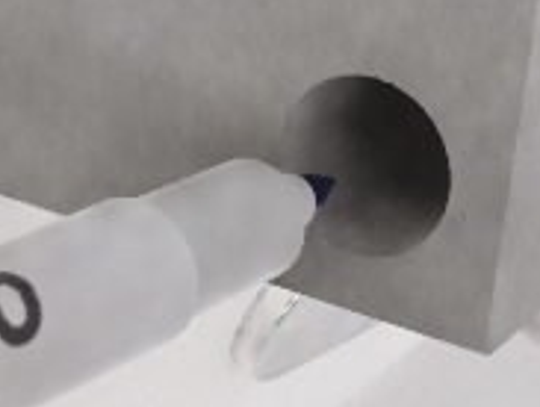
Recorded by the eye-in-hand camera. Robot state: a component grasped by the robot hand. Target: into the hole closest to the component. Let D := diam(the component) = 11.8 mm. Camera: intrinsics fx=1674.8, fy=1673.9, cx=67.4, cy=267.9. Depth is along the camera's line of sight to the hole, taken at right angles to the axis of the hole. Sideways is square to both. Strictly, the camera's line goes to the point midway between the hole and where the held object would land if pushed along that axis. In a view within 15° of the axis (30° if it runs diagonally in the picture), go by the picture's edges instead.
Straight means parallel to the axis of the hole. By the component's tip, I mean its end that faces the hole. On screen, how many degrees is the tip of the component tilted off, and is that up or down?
3°, down
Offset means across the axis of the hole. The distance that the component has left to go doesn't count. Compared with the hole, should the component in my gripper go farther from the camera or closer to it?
It should go closer to the camera.
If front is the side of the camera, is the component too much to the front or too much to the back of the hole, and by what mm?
Too much to the back, 2 mm.
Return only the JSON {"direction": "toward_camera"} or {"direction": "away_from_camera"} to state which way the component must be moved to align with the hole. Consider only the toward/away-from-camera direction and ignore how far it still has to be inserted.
{"direction": "toward_camera"}
